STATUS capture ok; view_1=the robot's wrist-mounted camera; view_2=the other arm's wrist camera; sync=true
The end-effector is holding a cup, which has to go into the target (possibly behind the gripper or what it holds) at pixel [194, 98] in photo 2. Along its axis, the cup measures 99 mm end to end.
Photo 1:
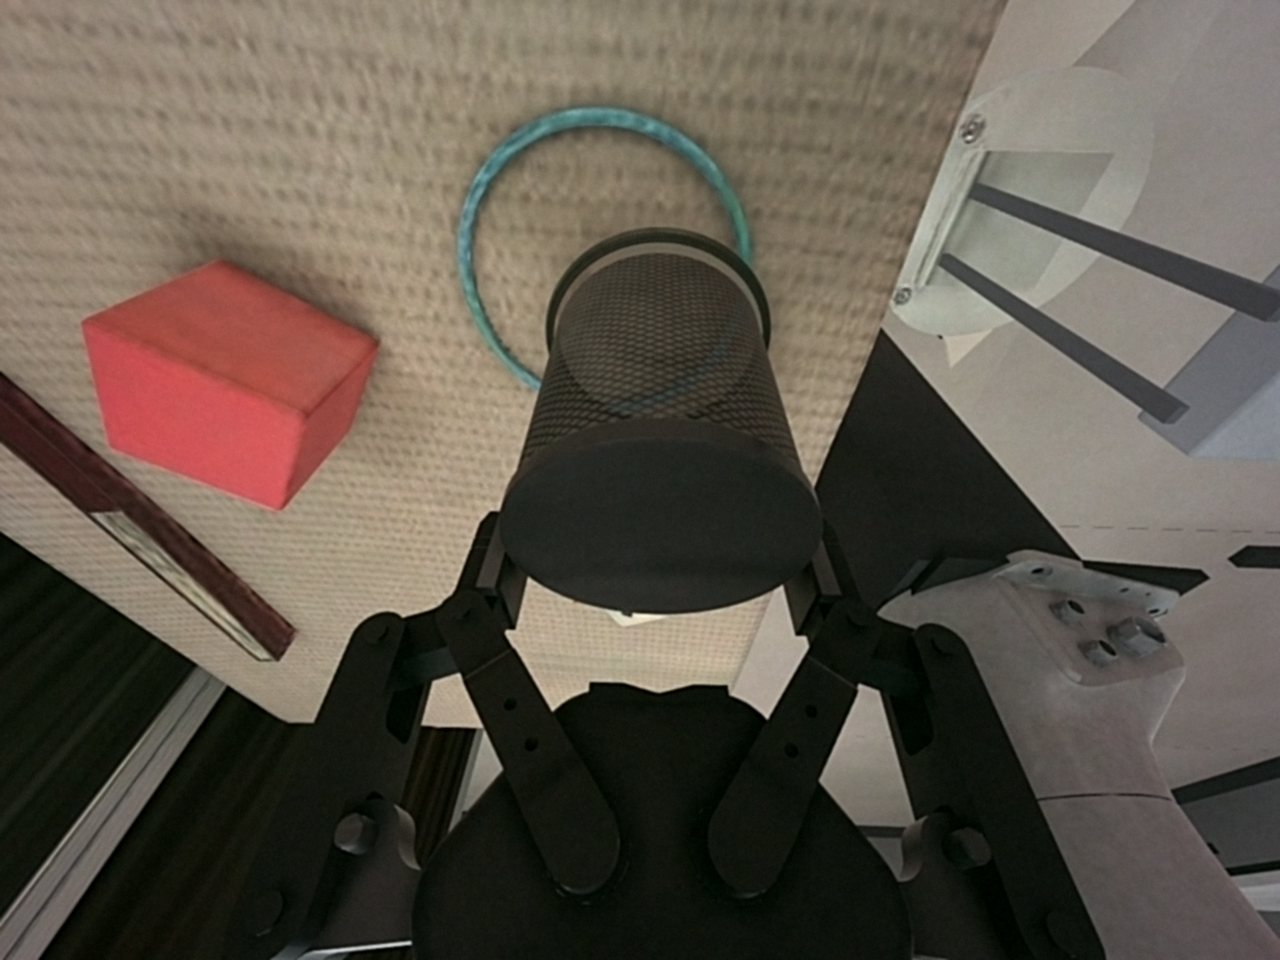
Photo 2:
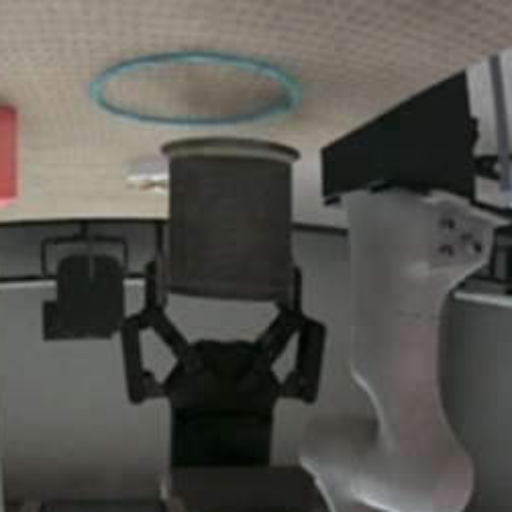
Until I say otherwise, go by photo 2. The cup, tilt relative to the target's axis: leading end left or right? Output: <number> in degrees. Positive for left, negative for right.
-1
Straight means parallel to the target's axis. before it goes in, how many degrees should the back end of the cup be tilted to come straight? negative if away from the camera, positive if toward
+7°
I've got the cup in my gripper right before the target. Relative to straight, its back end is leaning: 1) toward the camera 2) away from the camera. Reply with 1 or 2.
2
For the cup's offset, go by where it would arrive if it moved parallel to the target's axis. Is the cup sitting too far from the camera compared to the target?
Yes
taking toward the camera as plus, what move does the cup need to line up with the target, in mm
+12.2 mm
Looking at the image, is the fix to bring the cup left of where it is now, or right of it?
The fix is to bring it left.
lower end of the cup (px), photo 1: (657, 342)
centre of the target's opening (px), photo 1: (605, 293)
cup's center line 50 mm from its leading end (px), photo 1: (656, 425)
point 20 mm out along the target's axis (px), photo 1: (601, 311)
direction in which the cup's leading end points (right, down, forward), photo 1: [0.03, -0.76, 0.64]
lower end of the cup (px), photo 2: (230, 148)
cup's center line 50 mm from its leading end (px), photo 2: (229, 221)
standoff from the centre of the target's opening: 31.8 mm
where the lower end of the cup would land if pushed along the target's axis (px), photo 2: (228, 104)
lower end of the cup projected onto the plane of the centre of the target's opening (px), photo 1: (657, 311)
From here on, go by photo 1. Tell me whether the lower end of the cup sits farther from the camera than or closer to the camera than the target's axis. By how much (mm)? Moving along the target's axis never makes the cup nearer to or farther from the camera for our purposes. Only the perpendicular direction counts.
farther, 5.1 mm
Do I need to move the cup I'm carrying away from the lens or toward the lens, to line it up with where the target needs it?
I need to move it toward the lens.
